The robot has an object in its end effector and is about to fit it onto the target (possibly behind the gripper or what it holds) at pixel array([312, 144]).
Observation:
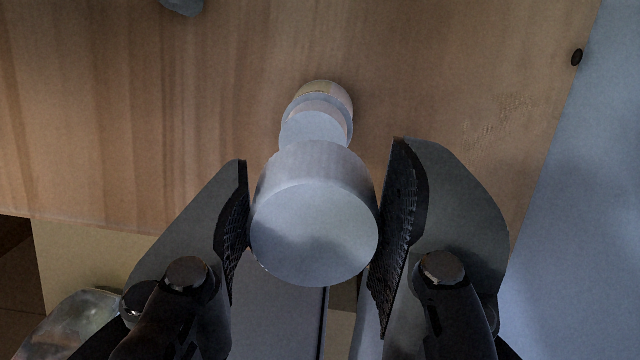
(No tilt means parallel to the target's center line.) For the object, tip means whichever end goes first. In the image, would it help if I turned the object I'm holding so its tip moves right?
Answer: Yes
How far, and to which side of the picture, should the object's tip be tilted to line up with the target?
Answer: 5° to the right
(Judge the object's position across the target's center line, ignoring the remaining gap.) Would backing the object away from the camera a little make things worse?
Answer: No
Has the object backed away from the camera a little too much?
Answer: No
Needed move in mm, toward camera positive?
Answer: -7.7 mm
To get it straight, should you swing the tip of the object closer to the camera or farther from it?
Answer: farther
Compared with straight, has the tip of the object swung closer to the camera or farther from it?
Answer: closer
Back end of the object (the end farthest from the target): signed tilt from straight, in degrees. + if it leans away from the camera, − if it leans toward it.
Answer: 5°
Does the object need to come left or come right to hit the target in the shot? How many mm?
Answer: Left, 5.6 mm
